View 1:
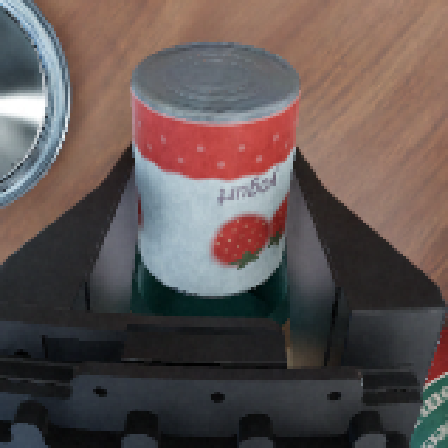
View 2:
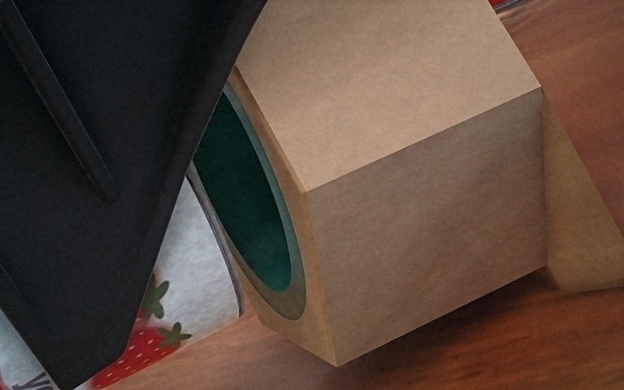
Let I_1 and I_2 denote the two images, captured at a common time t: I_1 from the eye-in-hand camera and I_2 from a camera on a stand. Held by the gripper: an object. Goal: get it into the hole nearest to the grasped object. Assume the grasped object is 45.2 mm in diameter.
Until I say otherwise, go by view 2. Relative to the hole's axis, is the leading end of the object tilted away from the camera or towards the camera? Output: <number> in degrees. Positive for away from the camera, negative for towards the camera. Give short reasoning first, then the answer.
If it were straight, the object would be seen about 79° from end-on
It's seen about 81° from end-on
Its rear end leans 81 - 79 = 2° away from the camera, so its leading end points towards the camera
So: -2
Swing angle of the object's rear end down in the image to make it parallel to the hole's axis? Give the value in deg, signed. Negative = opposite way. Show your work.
Leading end at (188, 206)
10 mm back along its center line: (139, 230)
If it were straight, that would be at (138, 228)
The difference has a component of 2.1 px down in the image
At about 5.53 px/mm, that's 2.1 / 5.53 = 0.4 mm
Its rear end leans asin(0.4 / 10) = 2° that way, so its leading end points up in the image
So: -2
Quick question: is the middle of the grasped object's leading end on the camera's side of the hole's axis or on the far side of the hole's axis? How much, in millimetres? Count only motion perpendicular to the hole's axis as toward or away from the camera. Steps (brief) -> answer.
View 2: leading end at (188, 206), hole at (228, 171)
View 1: leading end at (211, 247), hole at (212, 274)
Let g be the gap along the axis, d the offset away from view 2's camera, and s the offset downward in view 2
s ≈ 2.9 mm
In view 2 it looks 9.2 mm out along the axis: 0.97 g + 0.23 d = 9.2
In view 1 it looks -0.6 mm across the axis (right is positive): 0.86 d - 0.51 s = -0.6
Solving: g = 9.2 mm, d = 1.0 mm
So: Far side, 1.0 mm
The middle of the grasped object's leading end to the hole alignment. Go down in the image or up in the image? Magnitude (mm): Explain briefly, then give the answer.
Leading end at (188, 206), hole at (228, 171)
Gap along the axis ≈ 9.2 mm
Pushed straight in, it lands at (233, 186)
Its miss has a component of 15.8 px down in the image
Scale that way ≈ 5.43 px/mm
Offset = 15.8 / 5.43 = 2.9 mm
So: Up, 2.9 mm
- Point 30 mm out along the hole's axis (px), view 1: (213, 205)
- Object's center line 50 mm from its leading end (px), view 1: (215, 111)
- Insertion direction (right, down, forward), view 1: [0.01, 0.86, 0.50]
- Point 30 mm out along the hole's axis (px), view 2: (77, 237)
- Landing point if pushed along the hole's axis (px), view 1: (211, 267)
